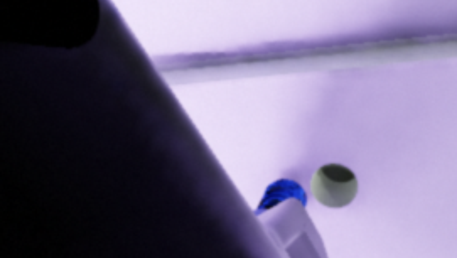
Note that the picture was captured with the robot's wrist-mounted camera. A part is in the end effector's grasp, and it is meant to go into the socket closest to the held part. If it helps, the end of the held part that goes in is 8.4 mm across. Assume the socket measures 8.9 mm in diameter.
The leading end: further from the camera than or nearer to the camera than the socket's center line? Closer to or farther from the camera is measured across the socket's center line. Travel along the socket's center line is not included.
Further
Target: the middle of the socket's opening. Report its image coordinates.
[334, 186]
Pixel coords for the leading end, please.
[285, 198]
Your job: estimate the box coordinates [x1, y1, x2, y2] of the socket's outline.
[311, 164, 357, 207]
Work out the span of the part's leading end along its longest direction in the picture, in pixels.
44
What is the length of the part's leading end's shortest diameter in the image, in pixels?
39
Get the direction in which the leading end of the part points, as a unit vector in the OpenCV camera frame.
[0.19, -0.39, 0.90]
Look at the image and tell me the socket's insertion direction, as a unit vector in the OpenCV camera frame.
[0.19, -0.38, 0.90]
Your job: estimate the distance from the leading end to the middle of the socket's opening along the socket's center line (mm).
4
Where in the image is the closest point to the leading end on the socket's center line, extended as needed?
[332, 193]
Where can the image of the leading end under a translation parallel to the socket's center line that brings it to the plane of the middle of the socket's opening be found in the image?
[288, 191]
